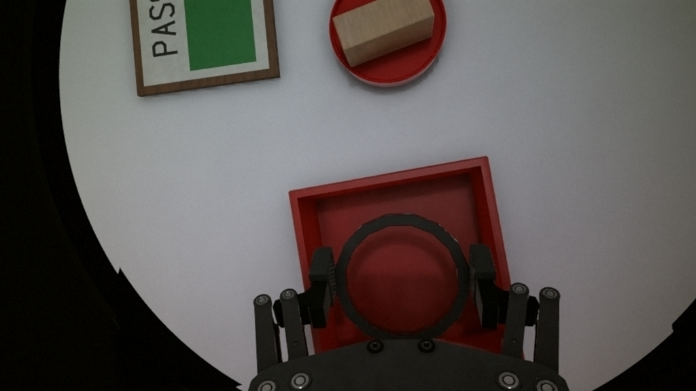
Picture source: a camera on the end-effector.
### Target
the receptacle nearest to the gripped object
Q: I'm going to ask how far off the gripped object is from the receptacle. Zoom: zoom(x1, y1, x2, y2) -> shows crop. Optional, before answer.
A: zoom(200, 11, 580, 391)
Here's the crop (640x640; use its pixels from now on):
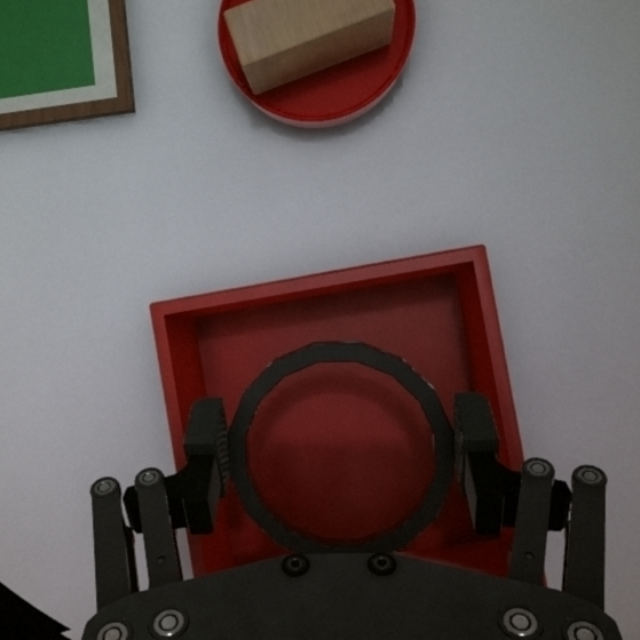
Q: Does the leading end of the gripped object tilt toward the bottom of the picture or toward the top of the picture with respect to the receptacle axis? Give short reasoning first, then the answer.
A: Leading end at [339, 449]
10 mm back along its center line: [339, 459]
If it were straight, that would be at [338, 455]
The difference has a component of 4.3 px toward the bottom of the picture
At about 4.12 px/mm, that's 4.3 / 4.12 = 1.0 mm
Its tail end leans asin(1.0 / 10) = 6° that way, so its leading end points toward the top of the picture
So: Up
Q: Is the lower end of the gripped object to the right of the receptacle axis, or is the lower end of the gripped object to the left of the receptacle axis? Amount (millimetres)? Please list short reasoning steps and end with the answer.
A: Leading end at [339, 449], receptacle at [341, 443]
Gap along the axis ≈ 7.5 mm
Pushed straight in, it lands at [340, 444]
Its miss has a component of 1.1 px to the left
Scale that way ≈ 3.79 px/mm
Offset = 1.1 / 3.79 = 0.3 mm
So: 0.3 mm left
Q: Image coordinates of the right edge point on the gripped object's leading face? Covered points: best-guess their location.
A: [453, 451]
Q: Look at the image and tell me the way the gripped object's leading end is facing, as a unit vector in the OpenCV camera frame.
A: [0.12, -0.08, 0.99]
